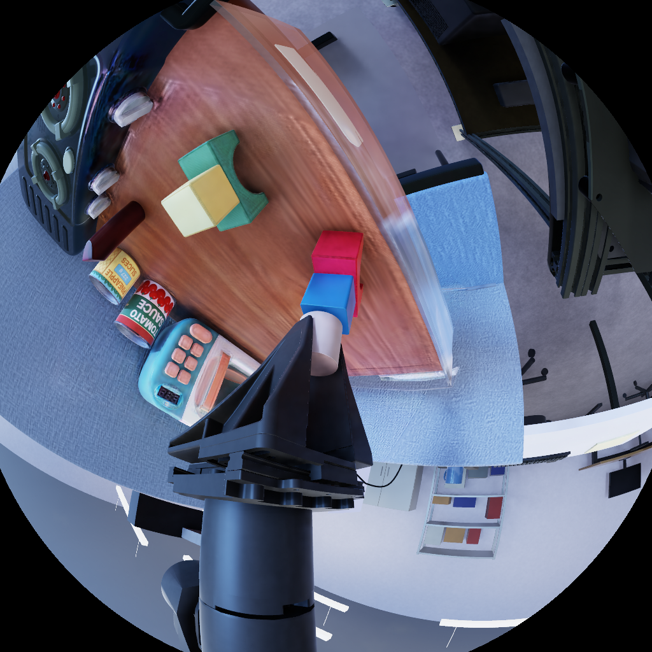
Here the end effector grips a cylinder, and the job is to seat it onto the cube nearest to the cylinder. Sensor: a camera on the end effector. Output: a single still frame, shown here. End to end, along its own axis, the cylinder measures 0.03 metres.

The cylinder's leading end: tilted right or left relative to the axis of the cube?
left

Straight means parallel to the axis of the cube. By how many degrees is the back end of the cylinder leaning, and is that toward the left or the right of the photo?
5.1°, toward the right.

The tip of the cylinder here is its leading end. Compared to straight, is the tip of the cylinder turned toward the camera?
No

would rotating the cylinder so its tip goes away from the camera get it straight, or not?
no

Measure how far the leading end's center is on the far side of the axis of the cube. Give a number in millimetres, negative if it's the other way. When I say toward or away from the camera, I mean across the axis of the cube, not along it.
3

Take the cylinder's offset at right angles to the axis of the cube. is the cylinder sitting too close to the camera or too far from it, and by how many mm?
too far from the camera, 3 mm

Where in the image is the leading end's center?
(320, 325)

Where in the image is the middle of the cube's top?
(325, 320)

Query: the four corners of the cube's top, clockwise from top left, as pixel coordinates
(299, 303), (346, 308), (349, 335), (308, 330)

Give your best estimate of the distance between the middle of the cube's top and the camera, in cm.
16.0 cm

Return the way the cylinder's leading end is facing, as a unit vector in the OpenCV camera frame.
[0.14, -0.77, 0.63]

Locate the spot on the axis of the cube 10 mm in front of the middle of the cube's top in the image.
(321, 332)

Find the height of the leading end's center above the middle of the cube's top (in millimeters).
3 mm

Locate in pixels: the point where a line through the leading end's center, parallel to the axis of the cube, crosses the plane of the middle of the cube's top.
(322, 321)
